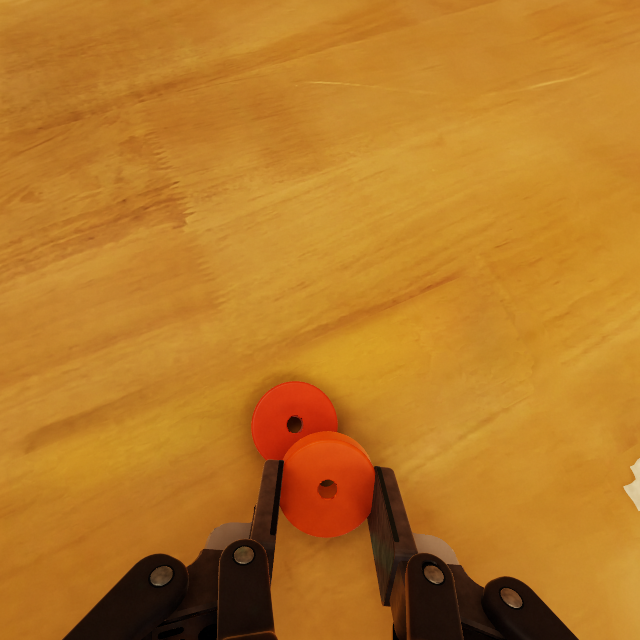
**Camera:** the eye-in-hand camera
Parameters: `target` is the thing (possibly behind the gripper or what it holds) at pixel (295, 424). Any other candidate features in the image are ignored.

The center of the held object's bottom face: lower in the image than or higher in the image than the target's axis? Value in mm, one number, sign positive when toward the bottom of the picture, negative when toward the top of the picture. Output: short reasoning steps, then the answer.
Leading end at (326, 477), target at (295, 424)
Gap along the axis ≈ 10.2 mm
Pushed straight on, it lands at (322, 474)
Its miss has a component of 49.8 px toward the bottom of the picture
Scale that way ≈ 2.55 px/mm
Offset = 49.8 / 2.55 = 19.5 mm
Final answer: +19.5
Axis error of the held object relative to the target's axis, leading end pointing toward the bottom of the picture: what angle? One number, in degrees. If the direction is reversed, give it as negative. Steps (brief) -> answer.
Leading end at (326, 477)
10 mm back along its center line: (327, 490)
If it were straight, that would be at (330, 480)
The difference has a component of 9.6 px toward the bottom of the picture
At about 3.01 px/mm, that's 9.6 / 3.01 = 3.2 mm
Its rear end leans asin(3.2 / 10) = 19° that way, so its leading end points toward the top of the picture
Final answer: -19
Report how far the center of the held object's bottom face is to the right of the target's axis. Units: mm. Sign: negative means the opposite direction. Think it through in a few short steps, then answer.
Leading end at (326, 477), target at (295, 424)
Gap along the axis ≈ 10.2 mm
Pushed straight on, it lands at (322, 474)
Its miss has a component of 27.5 px to the right
Scale that way ≈ 2.4 px/mm
Offset = 27.5 / 2.4 = 11.5 mm
Final answer: +11.5
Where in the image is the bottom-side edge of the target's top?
(294, 471)
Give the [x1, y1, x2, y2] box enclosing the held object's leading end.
[278, 430, 373, 523]
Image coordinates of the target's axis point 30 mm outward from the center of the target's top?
(301, 423)
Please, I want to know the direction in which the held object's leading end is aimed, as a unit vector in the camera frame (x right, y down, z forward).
[-0.05, -0.05, 1.00]
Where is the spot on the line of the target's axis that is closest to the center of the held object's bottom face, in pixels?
(297, 424)
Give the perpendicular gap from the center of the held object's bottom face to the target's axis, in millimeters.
22.6
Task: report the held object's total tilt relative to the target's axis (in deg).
19
